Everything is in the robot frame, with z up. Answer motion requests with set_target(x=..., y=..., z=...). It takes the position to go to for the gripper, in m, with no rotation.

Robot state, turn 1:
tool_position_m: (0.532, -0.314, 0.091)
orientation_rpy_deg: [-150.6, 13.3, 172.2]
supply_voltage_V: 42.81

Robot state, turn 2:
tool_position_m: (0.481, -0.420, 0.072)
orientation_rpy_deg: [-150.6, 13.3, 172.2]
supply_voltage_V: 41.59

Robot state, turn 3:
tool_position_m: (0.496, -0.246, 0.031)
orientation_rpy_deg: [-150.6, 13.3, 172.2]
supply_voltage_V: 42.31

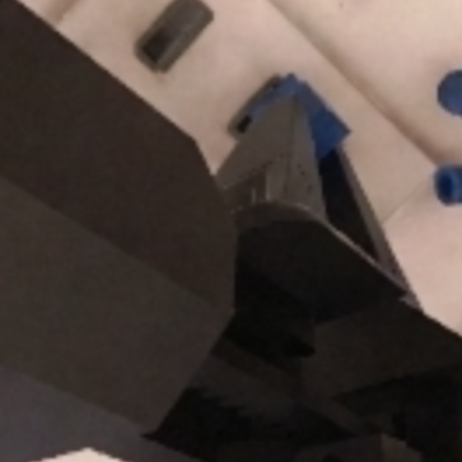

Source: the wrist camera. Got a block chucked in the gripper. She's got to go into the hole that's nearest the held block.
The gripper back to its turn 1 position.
set_target(x=0.532, y=-0.314, z=0.091)
